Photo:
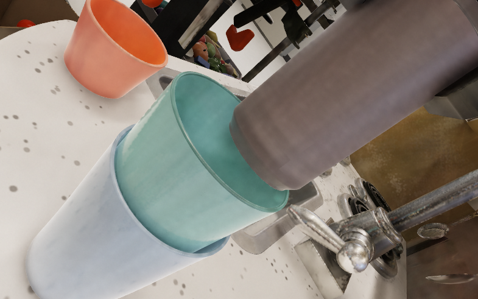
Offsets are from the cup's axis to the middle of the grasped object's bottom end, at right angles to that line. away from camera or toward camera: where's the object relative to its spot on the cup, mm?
toward camera, 3.3 mm
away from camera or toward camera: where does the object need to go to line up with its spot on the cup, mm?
away from camera, 3.3 mm
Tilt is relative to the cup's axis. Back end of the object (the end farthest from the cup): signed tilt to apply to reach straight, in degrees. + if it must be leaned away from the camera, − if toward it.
-4°
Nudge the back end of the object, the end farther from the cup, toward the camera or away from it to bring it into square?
Toward the camera
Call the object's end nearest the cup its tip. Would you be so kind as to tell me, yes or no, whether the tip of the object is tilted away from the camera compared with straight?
No
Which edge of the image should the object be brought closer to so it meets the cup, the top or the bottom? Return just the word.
top
